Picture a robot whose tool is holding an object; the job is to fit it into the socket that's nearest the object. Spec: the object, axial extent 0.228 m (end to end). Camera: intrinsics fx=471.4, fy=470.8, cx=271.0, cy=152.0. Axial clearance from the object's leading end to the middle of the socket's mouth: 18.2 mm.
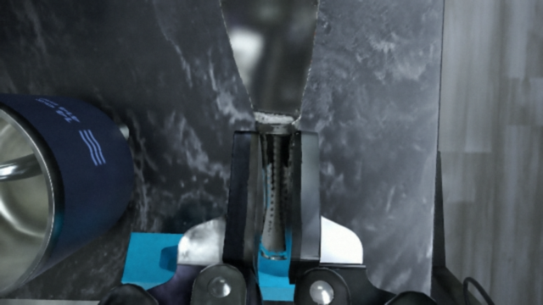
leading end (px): (277, 253)
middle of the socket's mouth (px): (283, 262)
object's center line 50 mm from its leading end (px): (277, 212)
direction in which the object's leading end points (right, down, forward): [0.01, 0.51, 0.86]
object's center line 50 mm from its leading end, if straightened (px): (276, 213)
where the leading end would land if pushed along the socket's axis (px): (277, 265)

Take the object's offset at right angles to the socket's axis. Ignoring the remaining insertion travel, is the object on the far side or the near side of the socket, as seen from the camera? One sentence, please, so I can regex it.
It is on the near side.

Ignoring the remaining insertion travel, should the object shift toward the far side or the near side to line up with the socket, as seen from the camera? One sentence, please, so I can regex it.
It should shift toward the far side.

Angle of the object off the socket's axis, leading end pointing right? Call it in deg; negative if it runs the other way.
-1

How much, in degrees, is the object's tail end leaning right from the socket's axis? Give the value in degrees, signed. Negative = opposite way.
1

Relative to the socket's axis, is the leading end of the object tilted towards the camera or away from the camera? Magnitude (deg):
0°
